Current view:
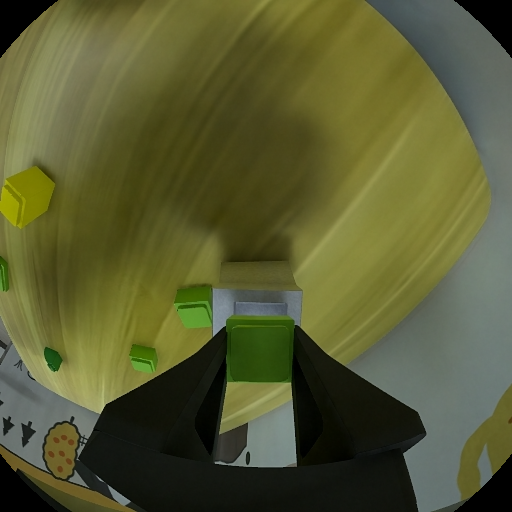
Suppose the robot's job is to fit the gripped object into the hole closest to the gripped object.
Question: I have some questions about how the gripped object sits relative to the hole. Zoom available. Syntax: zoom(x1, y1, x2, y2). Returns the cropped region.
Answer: zoom(190, 270, 300, 380)
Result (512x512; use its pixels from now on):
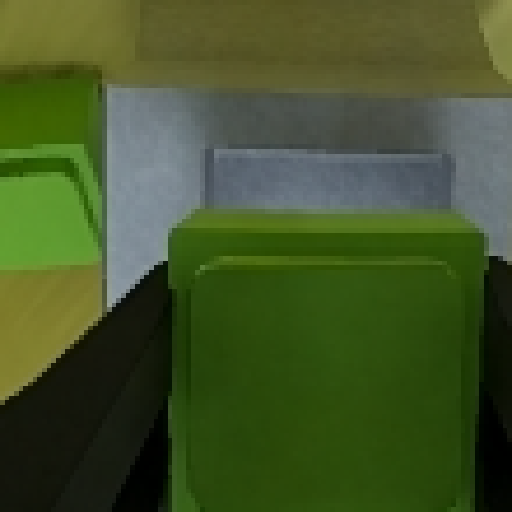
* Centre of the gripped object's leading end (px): (325, 343)
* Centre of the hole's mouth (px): (325, 271)
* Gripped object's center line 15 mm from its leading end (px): (325, 375)
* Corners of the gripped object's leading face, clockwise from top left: (191, 209), (462, 211), (456, 466), (191, 464)
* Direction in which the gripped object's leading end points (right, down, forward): [0.02, 0.16, 0.99]
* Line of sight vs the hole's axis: 18.9°
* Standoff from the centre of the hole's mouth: 21.1 mm
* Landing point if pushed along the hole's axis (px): (325, 284)

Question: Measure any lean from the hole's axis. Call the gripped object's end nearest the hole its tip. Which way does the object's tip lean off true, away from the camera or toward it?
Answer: Away

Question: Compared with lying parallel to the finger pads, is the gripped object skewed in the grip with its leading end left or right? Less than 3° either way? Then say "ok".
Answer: ok
